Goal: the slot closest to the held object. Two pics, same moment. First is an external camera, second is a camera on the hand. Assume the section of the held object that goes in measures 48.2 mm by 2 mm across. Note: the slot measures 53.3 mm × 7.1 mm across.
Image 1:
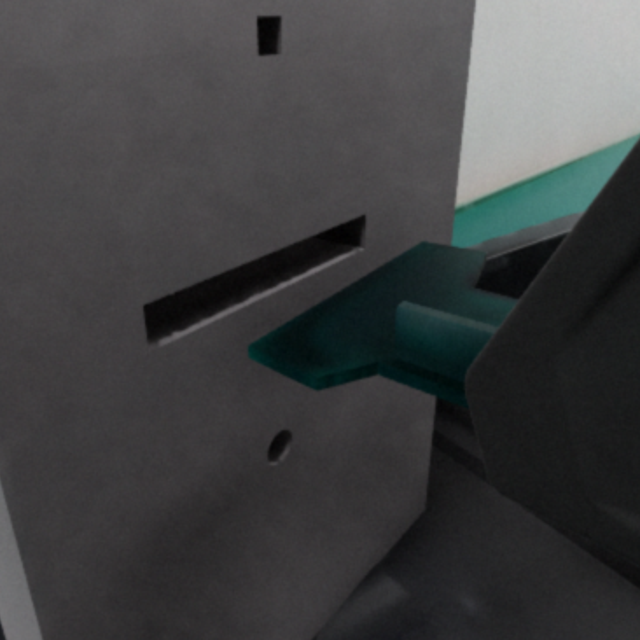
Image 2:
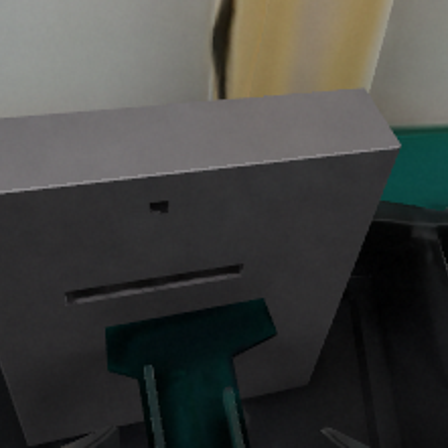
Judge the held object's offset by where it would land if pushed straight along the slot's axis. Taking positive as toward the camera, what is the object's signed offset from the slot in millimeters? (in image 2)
-4.4 mm
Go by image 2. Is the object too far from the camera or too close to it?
Too far from the camera, by 4.4 mm.
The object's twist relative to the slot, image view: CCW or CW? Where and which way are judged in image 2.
CCW
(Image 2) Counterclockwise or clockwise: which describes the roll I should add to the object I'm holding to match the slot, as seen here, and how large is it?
Clockwise, 3°.
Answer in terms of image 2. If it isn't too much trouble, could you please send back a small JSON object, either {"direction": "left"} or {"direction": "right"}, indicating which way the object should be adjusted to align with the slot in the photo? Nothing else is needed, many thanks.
{"direction": "left"}
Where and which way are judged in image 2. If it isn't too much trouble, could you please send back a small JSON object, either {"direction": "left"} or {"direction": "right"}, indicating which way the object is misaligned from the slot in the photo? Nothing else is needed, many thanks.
{"direction": "right"}
